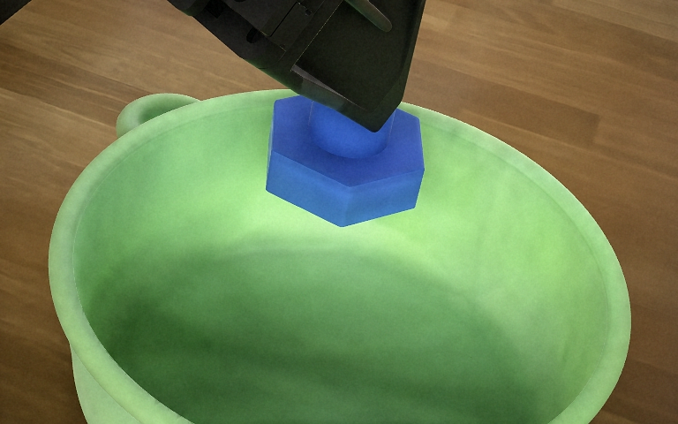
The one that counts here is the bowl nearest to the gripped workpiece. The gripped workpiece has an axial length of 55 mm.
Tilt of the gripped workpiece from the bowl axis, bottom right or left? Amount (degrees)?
1° left

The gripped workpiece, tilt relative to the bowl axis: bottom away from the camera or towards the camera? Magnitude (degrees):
0°

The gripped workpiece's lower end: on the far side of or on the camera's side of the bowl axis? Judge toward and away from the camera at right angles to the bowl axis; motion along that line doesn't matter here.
Far side

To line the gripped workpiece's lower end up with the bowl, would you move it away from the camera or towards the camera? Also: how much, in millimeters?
32.3 mm towards
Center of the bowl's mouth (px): [344, 250]
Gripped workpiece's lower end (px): [340, 173]
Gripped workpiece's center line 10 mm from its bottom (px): [345, 146]
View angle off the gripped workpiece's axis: 53°

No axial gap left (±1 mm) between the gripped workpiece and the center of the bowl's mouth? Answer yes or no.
Yes
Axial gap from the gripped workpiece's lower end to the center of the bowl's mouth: 0.7 mm
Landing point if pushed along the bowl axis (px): [340, 175]
